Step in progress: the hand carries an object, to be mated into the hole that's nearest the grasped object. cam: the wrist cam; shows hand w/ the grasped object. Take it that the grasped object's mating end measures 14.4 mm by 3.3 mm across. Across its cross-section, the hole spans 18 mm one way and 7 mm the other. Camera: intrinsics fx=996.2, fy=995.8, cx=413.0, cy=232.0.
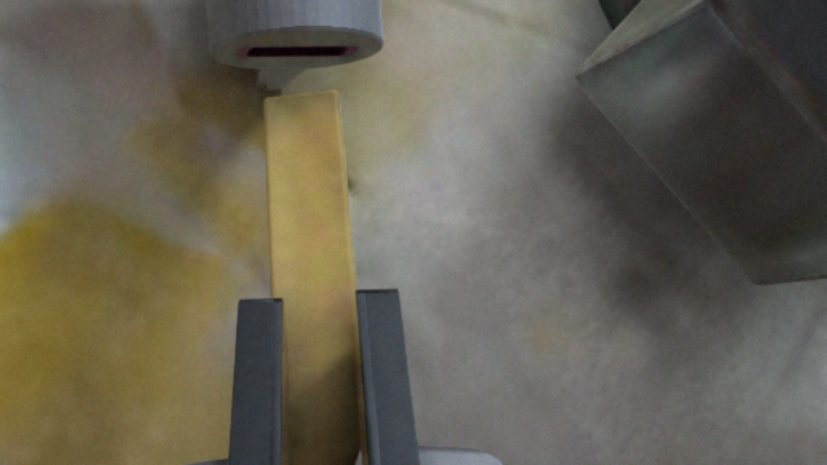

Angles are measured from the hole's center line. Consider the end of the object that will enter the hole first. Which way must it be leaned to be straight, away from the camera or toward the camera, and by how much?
Toward the camera, 14°
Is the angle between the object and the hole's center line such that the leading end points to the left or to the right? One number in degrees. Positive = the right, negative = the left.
0
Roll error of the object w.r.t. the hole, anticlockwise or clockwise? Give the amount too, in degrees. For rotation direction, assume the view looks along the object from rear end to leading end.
anticlockwise, 17 degrees
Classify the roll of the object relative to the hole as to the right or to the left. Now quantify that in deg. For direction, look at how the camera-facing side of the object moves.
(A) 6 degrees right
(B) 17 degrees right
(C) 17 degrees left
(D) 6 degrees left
C
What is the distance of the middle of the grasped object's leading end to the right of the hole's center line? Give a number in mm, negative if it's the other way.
0.1
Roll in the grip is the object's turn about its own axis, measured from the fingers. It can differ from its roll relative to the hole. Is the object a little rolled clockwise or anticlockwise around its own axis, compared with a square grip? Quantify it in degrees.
anticlockwise, 6 degrees
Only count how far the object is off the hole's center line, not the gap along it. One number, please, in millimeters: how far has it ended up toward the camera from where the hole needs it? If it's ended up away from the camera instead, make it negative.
+3.3 mm
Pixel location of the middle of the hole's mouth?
[297, 51]
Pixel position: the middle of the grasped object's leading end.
[301, 94]
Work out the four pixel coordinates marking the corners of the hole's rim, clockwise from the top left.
[250, 47], [350, 46], [342, 55], [245, 56]
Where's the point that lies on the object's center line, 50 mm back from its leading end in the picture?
[319, 376]
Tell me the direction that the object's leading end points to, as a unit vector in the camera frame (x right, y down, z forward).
[-0.09, -0.95, 0.29]
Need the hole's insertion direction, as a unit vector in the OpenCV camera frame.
[-0.08, -1.00, 0.04]
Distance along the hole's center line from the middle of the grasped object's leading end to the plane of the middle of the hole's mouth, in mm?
8.5 mm
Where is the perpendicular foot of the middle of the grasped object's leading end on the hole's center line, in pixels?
[301, 98]
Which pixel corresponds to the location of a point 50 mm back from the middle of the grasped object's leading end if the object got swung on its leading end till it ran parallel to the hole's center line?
[321, 378]
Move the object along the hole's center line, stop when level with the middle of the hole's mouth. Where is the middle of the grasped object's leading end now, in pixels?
[298, 47]
